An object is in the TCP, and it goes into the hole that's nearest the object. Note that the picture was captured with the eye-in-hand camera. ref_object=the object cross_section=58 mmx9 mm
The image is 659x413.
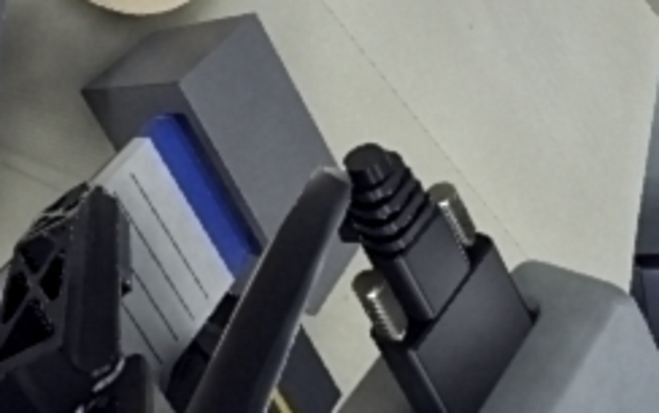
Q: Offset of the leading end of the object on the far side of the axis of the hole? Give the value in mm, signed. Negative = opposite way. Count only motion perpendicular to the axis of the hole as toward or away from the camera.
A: -2.4
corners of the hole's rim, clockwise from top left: x=163, y=113, x=184, y=112, x=268, y=257, x=245, y=253
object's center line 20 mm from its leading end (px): x=170, y=225
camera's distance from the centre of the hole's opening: 23.6 cm

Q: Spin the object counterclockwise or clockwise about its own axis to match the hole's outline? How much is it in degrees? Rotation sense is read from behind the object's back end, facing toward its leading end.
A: counterclockwise, 1°
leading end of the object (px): x=206, y=182

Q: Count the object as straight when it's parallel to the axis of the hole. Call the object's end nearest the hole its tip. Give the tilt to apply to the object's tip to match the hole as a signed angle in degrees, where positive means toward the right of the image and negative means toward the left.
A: +2°
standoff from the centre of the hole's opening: 2.9 mm
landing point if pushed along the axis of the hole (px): x=211, y=176
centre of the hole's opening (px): x=216, y=185
